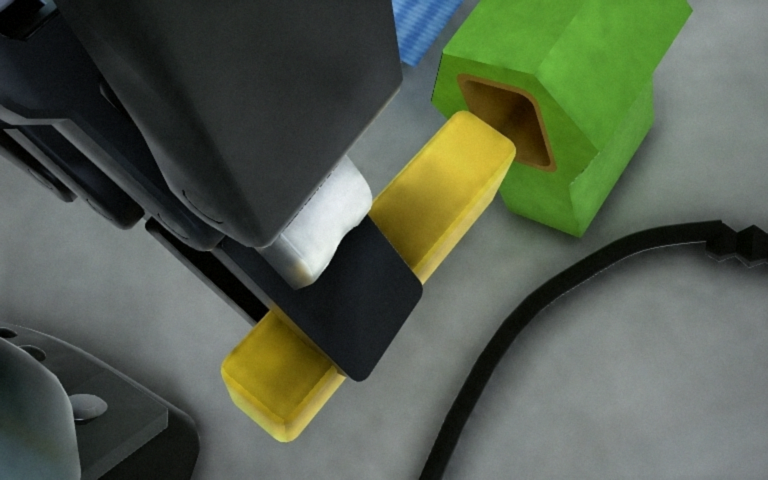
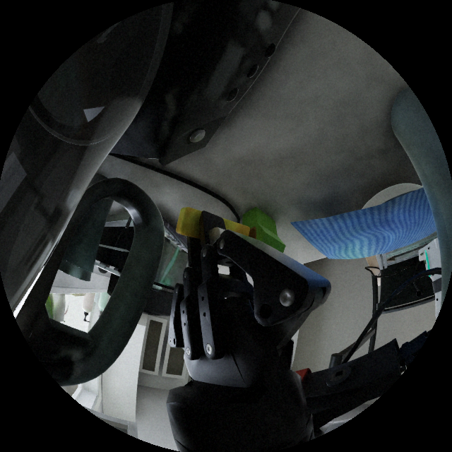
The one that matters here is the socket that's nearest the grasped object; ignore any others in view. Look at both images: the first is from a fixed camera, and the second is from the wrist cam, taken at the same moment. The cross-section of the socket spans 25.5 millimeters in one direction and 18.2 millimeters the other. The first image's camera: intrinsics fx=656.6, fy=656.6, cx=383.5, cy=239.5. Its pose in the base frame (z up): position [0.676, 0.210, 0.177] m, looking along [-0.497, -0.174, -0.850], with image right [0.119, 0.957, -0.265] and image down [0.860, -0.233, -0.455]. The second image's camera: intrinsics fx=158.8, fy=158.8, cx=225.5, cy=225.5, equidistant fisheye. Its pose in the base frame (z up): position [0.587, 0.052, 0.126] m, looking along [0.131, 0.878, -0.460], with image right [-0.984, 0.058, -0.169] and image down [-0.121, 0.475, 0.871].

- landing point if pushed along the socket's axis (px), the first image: (502, 121)
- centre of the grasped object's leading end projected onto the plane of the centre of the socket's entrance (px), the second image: (250, 240)
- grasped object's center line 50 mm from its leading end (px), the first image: (338, 313)

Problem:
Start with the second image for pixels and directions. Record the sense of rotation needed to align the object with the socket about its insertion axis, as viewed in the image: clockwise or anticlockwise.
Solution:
anticlockwise

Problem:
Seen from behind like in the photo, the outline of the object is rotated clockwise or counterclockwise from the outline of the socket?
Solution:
clockwise
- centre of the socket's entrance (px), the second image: (249, 239)
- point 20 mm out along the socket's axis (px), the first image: (460, 192)
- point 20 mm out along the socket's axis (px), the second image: (236, 232)
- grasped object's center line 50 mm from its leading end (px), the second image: (204, 226)
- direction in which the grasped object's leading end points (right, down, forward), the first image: [0.61, -0.68, 0.41]
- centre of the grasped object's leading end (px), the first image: (480, 151)

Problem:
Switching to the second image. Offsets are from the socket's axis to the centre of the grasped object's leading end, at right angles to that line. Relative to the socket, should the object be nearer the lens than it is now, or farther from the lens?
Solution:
Farther
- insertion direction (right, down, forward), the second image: [0.76, 0.41, 0.51]

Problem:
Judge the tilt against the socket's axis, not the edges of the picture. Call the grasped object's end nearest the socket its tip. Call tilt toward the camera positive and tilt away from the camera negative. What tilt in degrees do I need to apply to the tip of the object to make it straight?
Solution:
+6°

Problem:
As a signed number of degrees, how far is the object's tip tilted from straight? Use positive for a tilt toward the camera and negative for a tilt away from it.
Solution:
-6°
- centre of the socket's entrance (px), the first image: (507, 124)
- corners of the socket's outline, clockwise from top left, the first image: (459, 77), (531, 95), (552, 169), (488, 148)
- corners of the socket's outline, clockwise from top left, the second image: (243, 233), (255, 227), (255, 247), (243, 252)
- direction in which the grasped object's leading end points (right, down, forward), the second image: [0.78, 0.23, 0.59]
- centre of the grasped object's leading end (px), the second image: (244, 236)

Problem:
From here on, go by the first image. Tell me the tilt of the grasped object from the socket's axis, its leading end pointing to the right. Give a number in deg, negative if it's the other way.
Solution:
5

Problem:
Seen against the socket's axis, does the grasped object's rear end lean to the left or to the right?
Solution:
left
